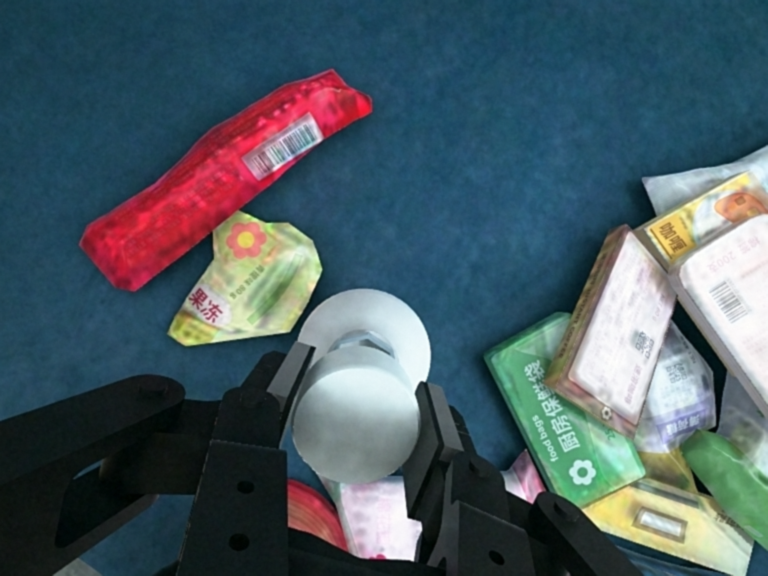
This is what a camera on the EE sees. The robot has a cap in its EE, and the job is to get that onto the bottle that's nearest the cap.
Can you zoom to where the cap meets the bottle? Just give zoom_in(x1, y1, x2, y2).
zoom_in(280, 310, 470, 500)
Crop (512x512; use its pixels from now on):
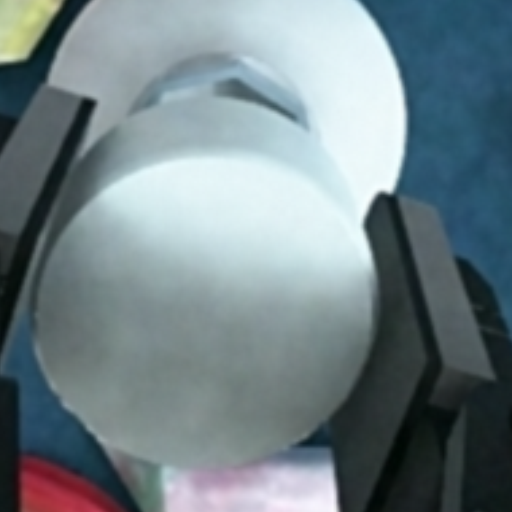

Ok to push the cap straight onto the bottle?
Not yet. Swing the cap's tail end 10.6° up in the image, pivoting on its leading end. Shift the cap 3 mm up in the image. Then guide it straight on.
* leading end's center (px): (207, 244)
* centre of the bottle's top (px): (218, 171)
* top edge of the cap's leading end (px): (207, 96)
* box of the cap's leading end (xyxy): [52, 97, 359, 385]
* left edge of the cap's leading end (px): (51, 247)
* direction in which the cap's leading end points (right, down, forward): [-0.05, -0.16, 0.98]

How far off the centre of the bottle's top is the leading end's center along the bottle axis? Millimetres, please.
Unclear when looking along the axis: roughly 23 to 40 mm. A look from the side would help.
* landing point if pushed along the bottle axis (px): (214, 191)
